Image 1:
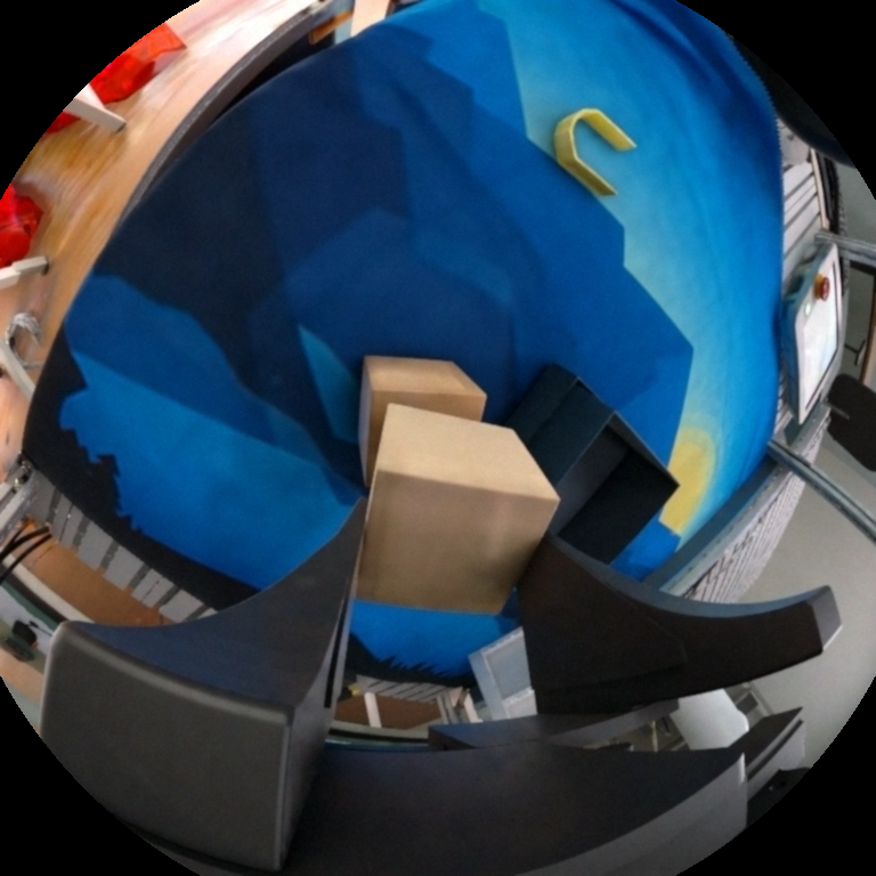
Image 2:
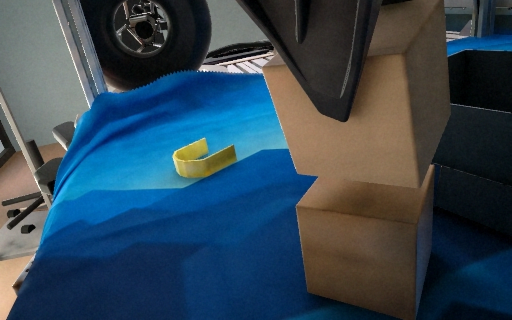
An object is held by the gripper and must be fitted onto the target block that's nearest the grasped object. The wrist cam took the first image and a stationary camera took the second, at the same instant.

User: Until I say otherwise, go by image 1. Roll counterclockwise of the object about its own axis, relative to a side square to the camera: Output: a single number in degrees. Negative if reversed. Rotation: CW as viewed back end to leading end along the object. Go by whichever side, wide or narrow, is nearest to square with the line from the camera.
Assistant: -21.7
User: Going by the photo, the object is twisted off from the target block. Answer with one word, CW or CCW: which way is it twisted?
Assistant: CW
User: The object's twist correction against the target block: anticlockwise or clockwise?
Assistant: The twist correction is anticlockwise.
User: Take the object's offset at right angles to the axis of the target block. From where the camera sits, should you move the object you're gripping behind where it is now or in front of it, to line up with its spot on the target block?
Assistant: In front
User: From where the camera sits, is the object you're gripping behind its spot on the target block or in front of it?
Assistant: Behind
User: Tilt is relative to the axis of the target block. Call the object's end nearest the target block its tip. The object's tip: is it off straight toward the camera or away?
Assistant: Away, by 9.6°.
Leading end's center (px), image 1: (437, 472)
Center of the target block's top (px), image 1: (424, 442)
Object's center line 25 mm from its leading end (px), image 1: (441, 502)
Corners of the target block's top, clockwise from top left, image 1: (372, 388), (487, 394), (465, 485), (364, 488)
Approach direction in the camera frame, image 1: [-0.26, -0.49, 0.83]
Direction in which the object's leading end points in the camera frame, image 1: [-0.08, -0.40, 0.91]
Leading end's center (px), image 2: (373, 144)
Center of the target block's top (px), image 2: (367, 184)
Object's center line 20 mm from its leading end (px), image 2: (367, 110)
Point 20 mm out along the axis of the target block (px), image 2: (366, 150)
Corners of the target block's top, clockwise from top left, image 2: (333, 156), (435, 164), (417, 225), (294, 205)
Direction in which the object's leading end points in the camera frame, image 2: [0.32, 0.79, 0.51]
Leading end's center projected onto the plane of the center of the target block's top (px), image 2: (375, 183)
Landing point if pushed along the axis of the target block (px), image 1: (426, 448)
